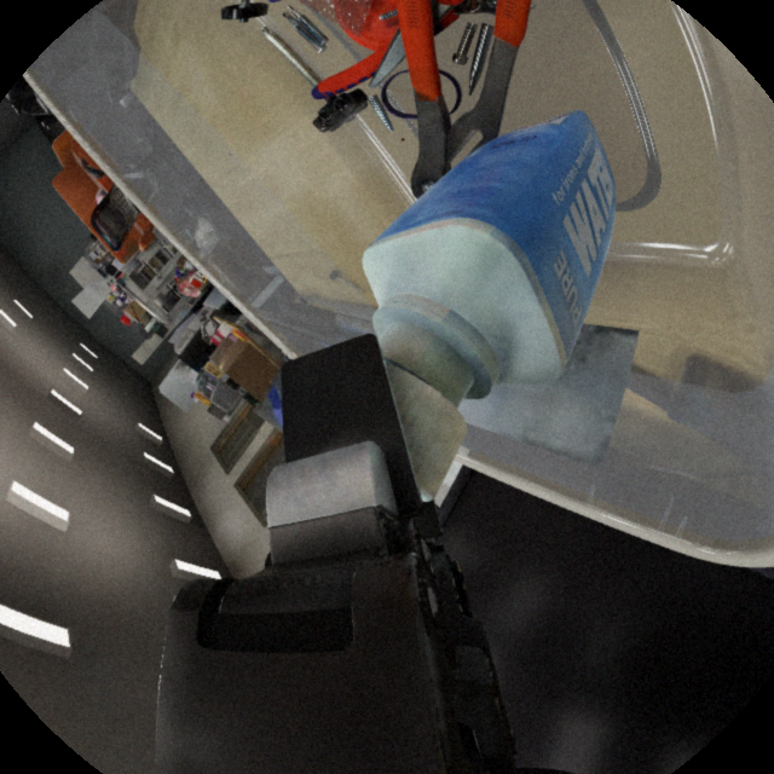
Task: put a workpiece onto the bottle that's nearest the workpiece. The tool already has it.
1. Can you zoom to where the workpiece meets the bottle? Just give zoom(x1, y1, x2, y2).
zoom(270, 290, 500, 520)
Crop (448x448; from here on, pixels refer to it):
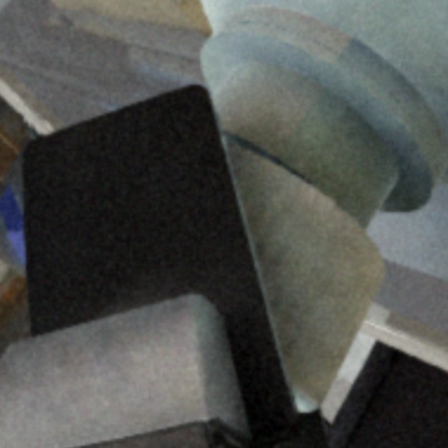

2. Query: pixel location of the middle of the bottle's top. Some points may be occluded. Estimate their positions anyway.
(267, 192)

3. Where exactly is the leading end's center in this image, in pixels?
(248, 213)

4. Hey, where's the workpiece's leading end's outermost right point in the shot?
(375, 284)

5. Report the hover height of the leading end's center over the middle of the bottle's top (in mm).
4 mm

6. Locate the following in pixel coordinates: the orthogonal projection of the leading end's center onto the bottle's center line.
(252, 213)

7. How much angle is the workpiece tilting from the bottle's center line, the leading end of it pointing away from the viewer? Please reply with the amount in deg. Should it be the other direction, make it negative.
4

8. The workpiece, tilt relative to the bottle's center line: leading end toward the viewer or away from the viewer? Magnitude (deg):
Away, 4 deg

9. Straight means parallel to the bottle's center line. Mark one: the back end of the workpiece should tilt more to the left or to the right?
left

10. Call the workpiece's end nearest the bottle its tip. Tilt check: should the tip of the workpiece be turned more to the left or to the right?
right
